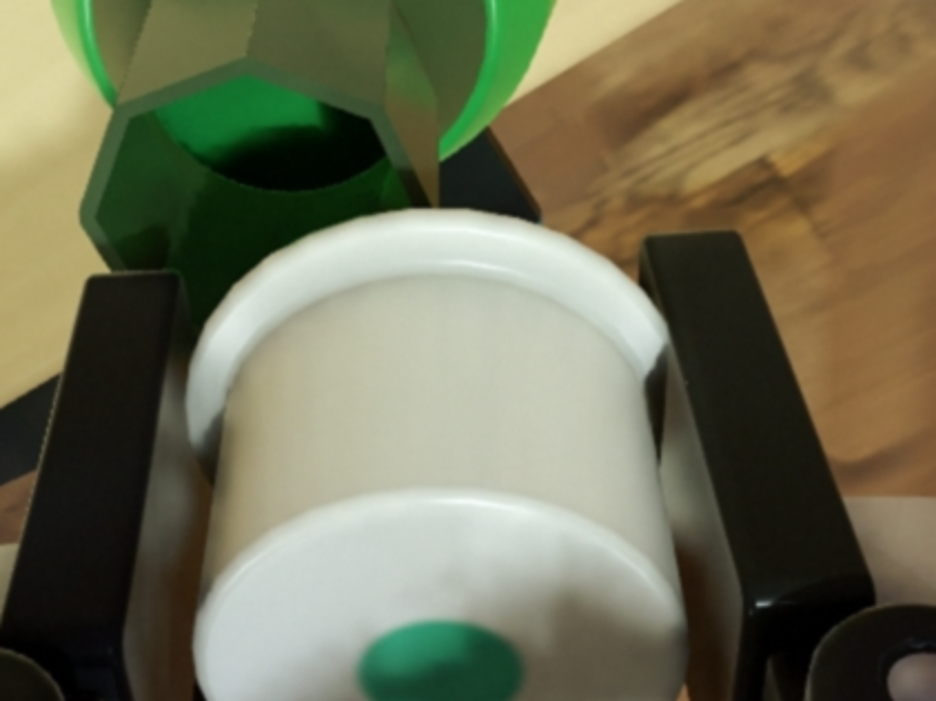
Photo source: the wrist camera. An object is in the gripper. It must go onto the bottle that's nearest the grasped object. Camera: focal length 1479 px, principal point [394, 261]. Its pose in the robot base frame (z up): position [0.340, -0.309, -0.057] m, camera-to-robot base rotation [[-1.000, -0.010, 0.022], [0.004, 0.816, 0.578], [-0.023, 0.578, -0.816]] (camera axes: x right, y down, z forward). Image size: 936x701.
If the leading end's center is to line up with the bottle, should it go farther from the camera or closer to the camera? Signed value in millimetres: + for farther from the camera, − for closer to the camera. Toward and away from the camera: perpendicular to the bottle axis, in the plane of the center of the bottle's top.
-3

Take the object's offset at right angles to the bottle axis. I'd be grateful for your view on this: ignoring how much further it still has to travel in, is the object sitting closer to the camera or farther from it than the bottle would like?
farther

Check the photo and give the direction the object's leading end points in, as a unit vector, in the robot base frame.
[0.01, -0.03, -1.00]

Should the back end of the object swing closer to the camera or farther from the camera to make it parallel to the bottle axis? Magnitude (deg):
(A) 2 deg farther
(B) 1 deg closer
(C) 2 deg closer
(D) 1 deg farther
C

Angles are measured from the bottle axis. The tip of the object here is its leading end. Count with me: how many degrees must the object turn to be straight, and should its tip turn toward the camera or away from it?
2 degrees, away from the camera.

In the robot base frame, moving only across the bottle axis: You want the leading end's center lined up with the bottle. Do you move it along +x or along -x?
+x

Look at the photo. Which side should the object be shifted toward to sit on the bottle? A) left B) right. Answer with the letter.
A

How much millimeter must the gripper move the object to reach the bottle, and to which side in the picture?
15 mm to the left

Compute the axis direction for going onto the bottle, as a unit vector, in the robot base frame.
[0.00, 0.00, -1.00]
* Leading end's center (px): [435, 407]
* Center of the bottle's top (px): [257, 219]
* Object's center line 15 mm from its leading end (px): [437, 566]
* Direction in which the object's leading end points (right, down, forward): [0.02, -0.61, 0.80]
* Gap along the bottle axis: 18 mm
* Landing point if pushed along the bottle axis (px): [435, 263]
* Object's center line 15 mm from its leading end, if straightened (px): [435, 561]
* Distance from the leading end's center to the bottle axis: 15 mm
